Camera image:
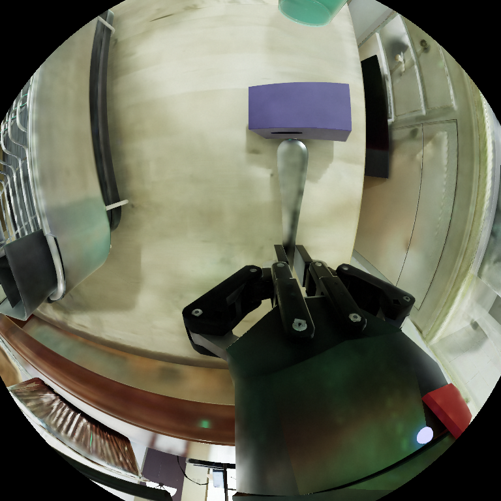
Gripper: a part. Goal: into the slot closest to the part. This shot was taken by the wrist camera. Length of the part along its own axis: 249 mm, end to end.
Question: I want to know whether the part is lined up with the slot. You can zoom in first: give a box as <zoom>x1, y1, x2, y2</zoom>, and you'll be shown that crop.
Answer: <zoom>220, 110, 360, 250</zoom>
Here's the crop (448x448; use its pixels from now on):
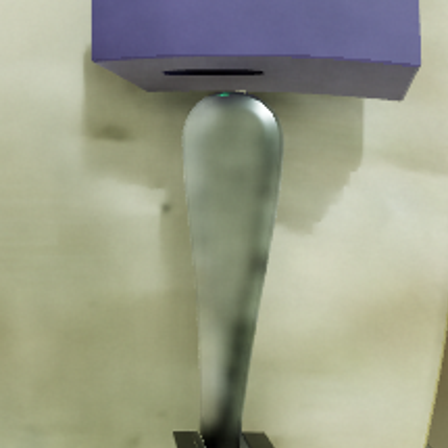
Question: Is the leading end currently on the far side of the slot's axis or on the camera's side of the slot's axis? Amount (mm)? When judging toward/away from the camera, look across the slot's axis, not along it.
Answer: Unclear from this view: probably between 9.0 mm to the camera's side and 2.0 mm to the far side. I'd look again from closer, or from another side.
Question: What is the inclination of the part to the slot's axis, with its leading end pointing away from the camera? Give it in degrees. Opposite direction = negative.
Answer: -2
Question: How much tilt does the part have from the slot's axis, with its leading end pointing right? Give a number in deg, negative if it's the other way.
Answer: 0
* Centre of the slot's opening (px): (212, 72)
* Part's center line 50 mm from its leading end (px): (228, 290)
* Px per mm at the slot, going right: 4.0
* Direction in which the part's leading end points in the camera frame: [-0.01, -0.91, -0.41]
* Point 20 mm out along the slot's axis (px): (211, 148)
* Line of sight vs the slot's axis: 77°
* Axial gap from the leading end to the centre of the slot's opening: 5.7 mm
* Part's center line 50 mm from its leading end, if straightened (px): (227, 290)
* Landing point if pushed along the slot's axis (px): (233, 69)
